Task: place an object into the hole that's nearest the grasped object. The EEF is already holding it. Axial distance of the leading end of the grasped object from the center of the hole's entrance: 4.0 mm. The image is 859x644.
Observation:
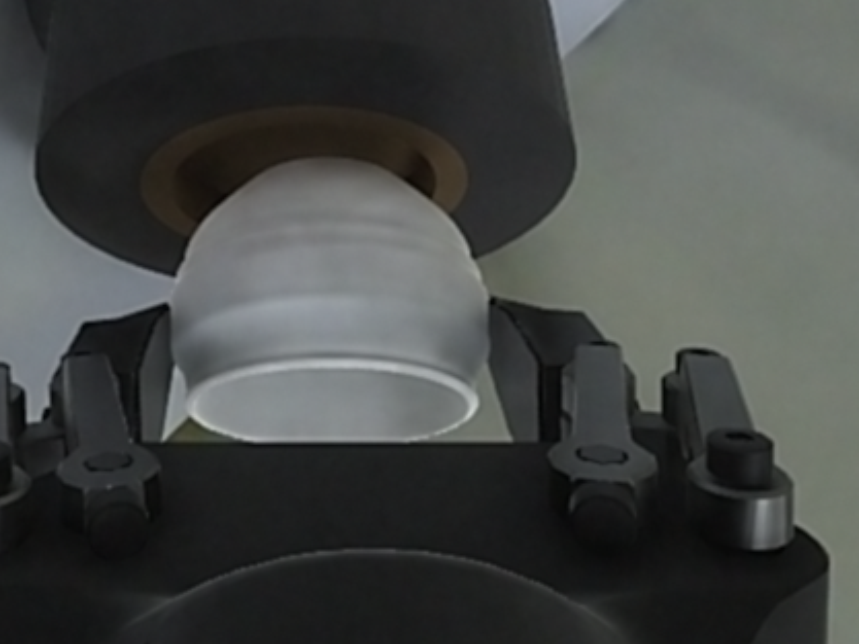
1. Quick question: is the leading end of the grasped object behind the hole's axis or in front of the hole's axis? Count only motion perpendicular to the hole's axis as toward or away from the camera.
In front
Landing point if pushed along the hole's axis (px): (323, 173)
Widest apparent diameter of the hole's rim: 265 px
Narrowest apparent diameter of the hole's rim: 123 px
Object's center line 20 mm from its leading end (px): (327, 283)
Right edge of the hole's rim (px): (436, 186)
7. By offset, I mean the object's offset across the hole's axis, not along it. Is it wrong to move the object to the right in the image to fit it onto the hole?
Yes
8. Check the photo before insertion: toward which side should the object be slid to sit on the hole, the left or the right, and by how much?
The left, 4.4 mm
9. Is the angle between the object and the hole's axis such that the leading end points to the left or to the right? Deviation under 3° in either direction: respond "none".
none
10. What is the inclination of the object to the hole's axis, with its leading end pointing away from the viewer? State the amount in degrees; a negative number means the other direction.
-1
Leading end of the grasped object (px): (324, 191)
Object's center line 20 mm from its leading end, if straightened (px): (328, 282)
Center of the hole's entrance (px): (303, 190)
